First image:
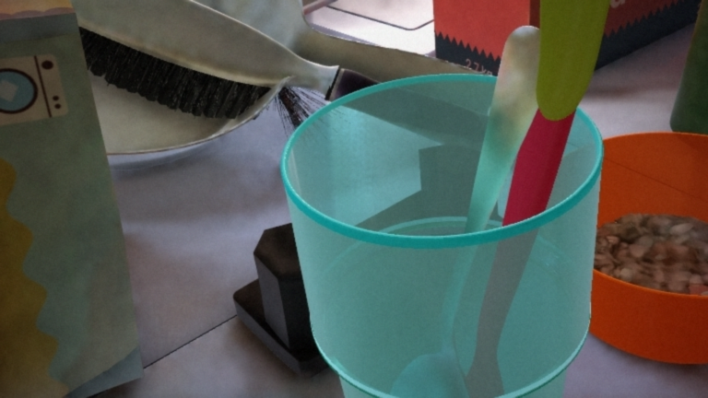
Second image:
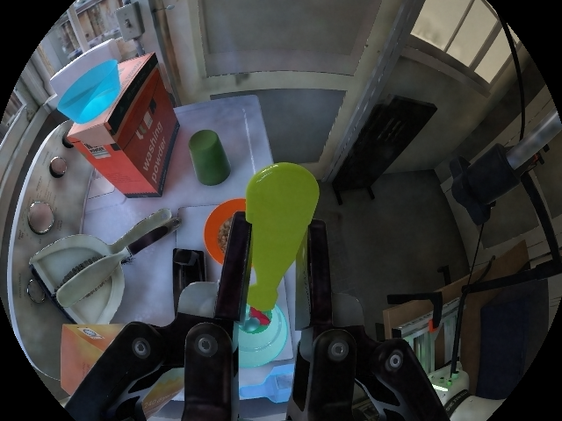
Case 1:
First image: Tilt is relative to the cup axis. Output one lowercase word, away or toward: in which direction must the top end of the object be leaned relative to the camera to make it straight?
toward
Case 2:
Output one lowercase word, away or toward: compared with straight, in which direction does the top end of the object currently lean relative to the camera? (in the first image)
away
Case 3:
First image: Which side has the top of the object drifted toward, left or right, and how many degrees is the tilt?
Right, 15°
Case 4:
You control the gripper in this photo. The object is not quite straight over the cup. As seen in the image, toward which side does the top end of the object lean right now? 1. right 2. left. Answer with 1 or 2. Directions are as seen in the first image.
1
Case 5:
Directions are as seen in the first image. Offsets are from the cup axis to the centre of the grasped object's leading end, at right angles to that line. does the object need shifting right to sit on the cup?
no
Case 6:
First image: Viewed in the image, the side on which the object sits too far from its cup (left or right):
Right
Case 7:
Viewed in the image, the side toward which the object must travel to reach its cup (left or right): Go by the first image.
Left
